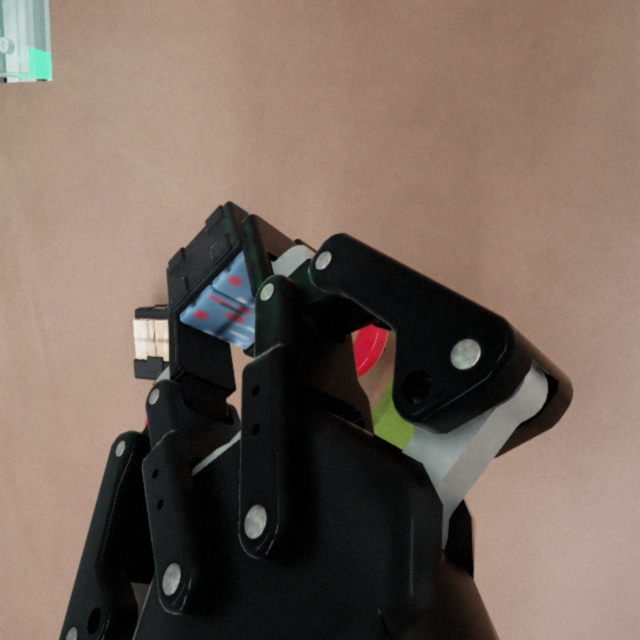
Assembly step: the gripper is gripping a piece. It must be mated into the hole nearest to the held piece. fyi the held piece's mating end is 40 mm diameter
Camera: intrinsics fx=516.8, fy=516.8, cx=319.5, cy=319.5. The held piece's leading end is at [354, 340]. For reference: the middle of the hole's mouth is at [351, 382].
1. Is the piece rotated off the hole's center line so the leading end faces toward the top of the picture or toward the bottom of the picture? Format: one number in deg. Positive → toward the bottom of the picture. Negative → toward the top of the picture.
-4

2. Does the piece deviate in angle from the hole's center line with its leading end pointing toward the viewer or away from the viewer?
away

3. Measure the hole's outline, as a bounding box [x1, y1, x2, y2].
[320, 338, 386, 429]

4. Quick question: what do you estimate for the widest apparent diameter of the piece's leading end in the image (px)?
88

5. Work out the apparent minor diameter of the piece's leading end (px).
62

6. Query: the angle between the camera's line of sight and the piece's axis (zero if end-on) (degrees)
46

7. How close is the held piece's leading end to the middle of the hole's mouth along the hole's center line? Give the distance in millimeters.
9.4 mm

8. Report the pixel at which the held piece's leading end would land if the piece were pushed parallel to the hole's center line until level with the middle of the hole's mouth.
[370, 351]
